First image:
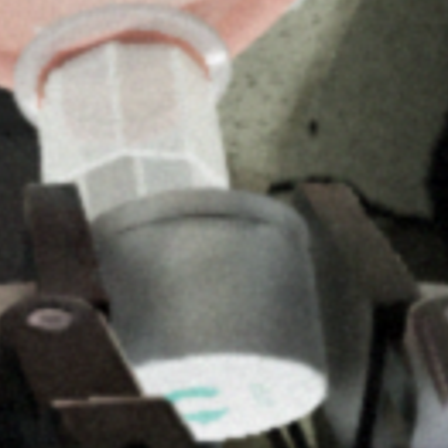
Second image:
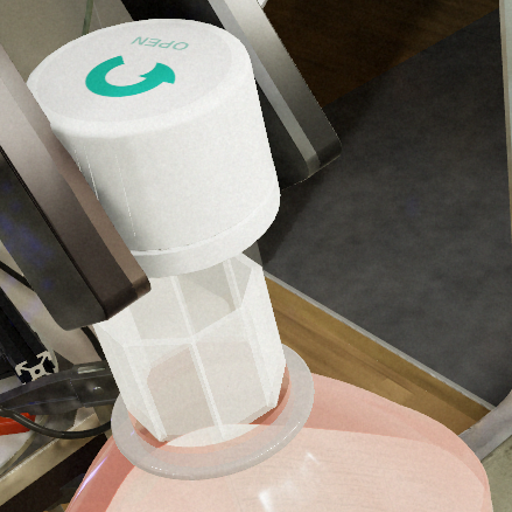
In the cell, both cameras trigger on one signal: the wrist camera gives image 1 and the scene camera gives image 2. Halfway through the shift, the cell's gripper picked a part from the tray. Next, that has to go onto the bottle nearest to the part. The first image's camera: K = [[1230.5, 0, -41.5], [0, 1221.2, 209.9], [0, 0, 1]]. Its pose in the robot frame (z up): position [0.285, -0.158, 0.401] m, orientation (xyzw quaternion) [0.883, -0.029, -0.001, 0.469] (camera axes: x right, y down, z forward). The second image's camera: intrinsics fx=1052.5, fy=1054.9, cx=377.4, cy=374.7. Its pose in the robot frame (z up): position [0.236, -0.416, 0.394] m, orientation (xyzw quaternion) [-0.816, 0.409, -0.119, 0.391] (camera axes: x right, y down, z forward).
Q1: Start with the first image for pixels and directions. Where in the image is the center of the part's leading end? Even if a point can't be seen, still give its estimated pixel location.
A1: (189, 243)
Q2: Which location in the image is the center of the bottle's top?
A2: (135, 202)
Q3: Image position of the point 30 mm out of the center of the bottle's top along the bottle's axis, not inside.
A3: (160, 392)
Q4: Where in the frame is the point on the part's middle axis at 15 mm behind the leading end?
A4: (201, 344)
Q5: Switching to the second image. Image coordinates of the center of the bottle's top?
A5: (175, 290)
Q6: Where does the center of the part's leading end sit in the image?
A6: (174, 210)
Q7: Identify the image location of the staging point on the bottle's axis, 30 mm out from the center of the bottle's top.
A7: (117, 108)
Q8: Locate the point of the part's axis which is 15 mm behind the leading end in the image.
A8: (149, 122)
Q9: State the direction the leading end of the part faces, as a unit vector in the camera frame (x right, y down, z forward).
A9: [0.09, 0.70, 0.71]
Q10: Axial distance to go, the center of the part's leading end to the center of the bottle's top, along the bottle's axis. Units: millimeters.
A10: 9.6 mm
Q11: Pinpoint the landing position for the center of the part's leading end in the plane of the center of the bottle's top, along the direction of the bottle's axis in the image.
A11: (190, 263)
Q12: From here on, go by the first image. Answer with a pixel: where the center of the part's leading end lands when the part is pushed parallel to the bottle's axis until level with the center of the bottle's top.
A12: (180, 186)
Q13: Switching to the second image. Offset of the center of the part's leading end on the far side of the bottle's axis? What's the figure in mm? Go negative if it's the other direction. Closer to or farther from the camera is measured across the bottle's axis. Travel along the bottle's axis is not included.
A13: 6.1
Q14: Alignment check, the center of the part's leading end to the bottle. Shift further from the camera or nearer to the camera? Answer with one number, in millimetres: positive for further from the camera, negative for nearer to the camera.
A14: -6.1
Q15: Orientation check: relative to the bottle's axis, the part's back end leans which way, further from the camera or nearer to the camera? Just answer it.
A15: nearer
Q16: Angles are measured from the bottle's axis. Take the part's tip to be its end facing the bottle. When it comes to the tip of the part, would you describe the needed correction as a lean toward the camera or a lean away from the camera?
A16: Toward
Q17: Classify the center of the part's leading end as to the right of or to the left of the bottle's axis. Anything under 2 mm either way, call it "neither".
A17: right
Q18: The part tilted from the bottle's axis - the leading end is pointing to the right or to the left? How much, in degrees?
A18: 1° left
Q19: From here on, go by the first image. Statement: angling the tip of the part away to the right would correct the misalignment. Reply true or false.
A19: false
